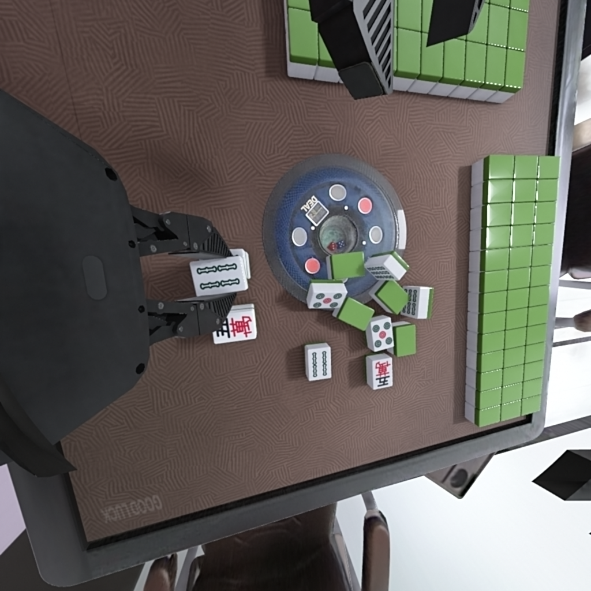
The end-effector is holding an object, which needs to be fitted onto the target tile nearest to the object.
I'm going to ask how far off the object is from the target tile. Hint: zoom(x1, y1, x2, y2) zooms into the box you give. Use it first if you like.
zoom(180, 220, 280, 320)
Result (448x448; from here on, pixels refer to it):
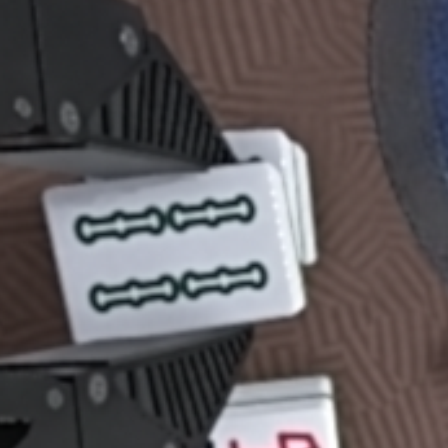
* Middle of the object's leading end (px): [197, 253]
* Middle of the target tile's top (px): [190, 202]
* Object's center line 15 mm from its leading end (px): [183, 253]
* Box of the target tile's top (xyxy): [78, 128, 296, 278]
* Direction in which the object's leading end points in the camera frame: [-0.17, -0.10, 0.98]
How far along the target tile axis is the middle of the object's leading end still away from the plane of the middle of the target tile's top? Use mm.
Can't tell exactly when looking along the axis: probably 0 to 12 mm. A side view would settle it.
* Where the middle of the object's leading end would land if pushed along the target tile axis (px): [199, 253]
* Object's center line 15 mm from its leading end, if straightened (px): [183, 253]
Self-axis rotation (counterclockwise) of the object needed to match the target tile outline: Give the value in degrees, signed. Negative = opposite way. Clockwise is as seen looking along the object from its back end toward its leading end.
-4.9
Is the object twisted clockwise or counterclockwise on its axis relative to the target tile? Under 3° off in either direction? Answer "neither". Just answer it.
Counterclockwise
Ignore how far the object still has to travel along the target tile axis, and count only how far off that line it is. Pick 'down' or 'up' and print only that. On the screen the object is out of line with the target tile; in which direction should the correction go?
up
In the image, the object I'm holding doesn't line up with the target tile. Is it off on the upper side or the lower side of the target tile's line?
lower
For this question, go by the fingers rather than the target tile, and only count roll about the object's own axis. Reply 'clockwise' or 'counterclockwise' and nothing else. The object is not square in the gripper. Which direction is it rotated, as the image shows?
counterclockwise
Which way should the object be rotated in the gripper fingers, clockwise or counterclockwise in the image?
Clockwise
